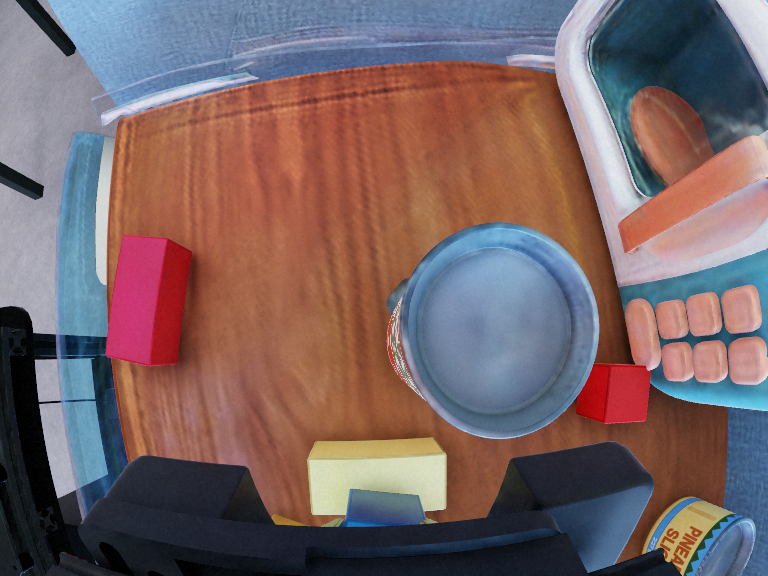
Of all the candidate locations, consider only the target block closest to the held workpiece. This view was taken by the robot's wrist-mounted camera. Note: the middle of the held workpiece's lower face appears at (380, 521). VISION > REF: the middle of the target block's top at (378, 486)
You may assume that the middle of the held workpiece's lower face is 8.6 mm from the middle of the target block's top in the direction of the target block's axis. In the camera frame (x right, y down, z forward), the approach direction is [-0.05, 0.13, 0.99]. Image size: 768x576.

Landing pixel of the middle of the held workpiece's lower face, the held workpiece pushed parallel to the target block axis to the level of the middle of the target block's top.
(379, 513)

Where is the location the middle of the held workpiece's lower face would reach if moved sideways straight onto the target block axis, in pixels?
(378, 493)

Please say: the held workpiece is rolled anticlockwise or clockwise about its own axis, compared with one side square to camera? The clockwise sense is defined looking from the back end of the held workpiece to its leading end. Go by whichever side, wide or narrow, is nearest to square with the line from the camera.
clockwise

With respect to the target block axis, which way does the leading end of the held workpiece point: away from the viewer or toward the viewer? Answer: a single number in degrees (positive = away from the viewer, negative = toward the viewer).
-2

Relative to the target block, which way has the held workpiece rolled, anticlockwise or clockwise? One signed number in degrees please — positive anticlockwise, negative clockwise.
-9

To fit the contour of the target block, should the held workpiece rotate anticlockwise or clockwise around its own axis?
anticlockwise

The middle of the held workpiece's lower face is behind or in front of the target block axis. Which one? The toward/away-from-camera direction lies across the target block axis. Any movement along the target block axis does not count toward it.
behind

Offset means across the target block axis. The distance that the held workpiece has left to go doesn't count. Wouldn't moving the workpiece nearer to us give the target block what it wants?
Yes
